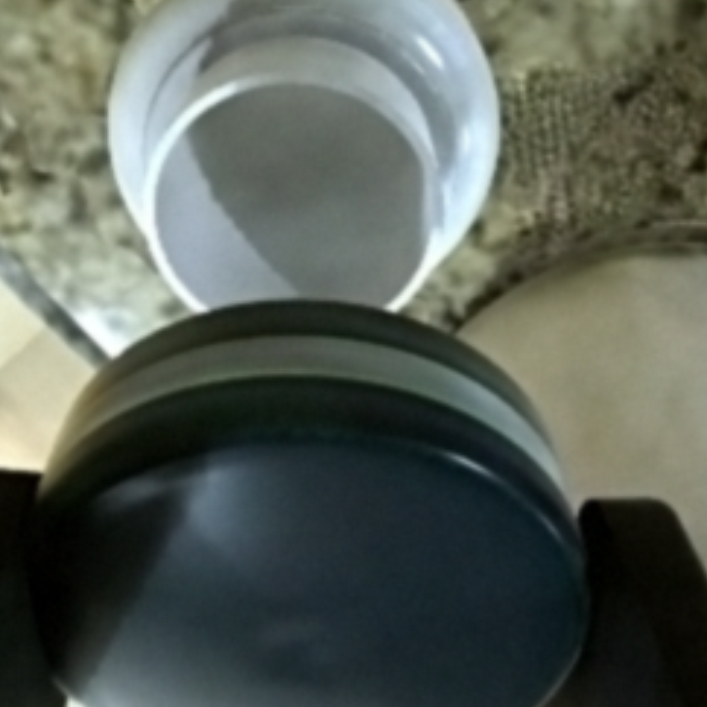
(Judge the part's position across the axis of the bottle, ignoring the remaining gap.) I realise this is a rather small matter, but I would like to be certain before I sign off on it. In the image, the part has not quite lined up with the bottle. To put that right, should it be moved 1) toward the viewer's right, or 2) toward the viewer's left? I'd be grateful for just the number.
2
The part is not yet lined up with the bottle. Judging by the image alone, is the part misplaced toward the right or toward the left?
Toward the right
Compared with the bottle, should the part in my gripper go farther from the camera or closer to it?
It should go closer to the camera.
